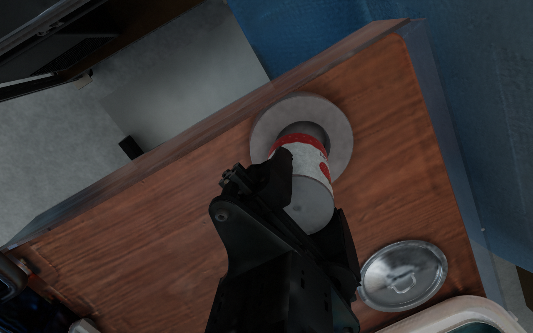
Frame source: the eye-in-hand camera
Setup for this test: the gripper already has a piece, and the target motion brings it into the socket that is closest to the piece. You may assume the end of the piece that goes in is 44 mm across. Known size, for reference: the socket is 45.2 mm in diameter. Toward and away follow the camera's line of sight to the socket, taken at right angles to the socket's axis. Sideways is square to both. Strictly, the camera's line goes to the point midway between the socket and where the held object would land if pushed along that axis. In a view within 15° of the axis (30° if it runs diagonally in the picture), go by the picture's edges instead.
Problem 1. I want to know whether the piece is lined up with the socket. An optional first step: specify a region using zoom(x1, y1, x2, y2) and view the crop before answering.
zoom(220, 90, 350, 220)
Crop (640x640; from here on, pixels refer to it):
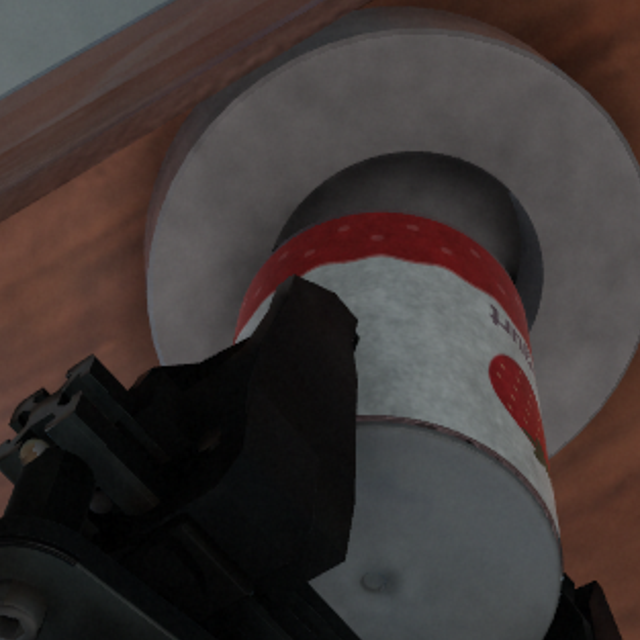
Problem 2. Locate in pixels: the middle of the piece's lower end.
[381, 336]
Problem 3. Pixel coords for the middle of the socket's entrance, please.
[405, 288]
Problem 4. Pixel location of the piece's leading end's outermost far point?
[437, 446]
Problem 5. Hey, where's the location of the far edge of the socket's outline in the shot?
[459, 400]
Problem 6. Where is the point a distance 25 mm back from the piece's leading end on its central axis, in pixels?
[378, 424]
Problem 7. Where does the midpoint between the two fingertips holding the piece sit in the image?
[390, 495]
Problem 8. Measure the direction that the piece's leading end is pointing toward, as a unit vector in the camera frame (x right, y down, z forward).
[0.10, -0.51, 0.86]
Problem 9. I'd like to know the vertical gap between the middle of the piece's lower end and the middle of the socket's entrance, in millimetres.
15
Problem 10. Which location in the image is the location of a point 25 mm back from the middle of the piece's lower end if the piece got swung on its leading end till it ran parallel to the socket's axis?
[411, 403]
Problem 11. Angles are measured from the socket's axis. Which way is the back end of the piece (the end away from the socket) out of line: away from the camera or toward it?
Away from the camera
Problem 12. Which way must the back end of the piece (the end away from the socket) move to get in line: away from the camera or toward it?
Toward it
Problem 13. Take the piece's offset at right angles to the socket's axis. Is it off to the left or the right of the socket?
left
